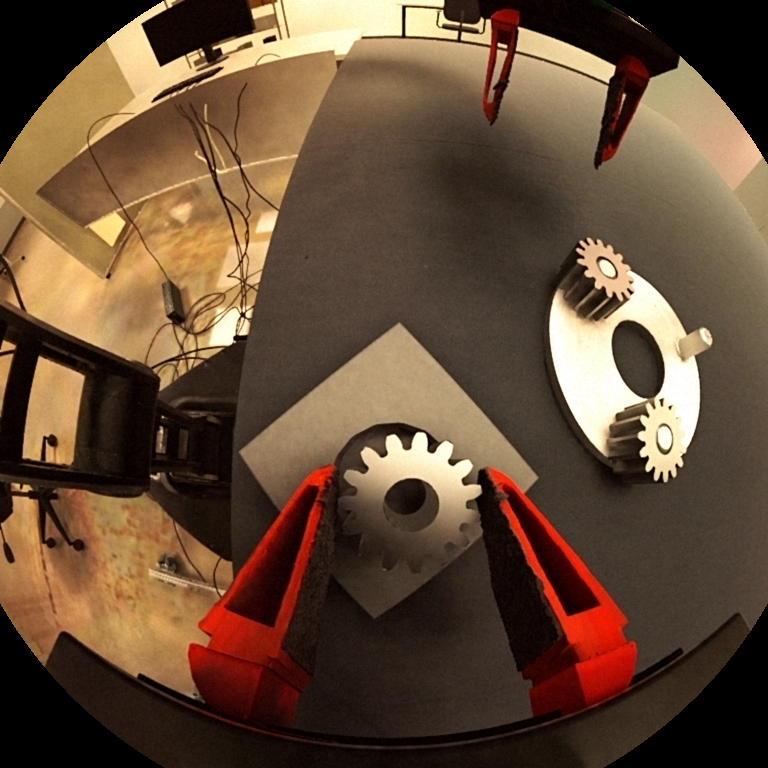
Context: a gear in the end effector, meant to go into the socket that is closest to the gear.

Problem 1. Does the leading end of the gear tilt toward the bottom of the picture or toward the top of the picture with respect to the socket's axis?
Up

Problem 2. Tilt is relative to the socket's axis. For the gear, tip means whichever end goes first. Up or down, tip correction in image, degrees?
Down 1.8°

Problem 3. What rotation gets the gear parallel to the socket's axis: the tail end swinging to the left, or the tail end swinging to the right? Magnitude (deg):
Left, 1.4°

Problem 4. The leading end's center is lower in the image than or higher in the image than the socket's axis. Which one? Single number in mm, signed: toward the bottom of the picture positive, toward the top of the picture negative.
3.4

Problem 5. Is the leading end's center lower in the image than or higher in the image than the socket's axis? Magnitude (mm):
Lower, 3.4 mm
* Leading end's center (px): [405, 494]
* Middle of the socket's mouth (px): [393, 484]
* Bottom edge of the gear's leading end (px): [404, 549]
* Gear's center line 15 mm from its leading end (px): [408, 500]
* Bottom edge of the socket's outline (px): [393, 546]
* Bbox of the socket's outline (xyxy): [330, 422, 455, 545]
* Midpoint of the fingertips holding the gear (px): [407, 486]
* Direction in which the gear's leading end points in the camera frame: [0.00, 0.24, 0.97]

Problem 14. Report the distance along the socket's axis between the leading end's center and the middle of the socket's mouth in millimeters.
Hard to tell when looking along the axis: roughly 0 to 10 mm. A look from the side would help.
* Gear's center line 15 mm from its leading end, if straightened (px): [407, 498]
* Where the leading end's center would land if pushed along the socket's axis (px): [404, 493]
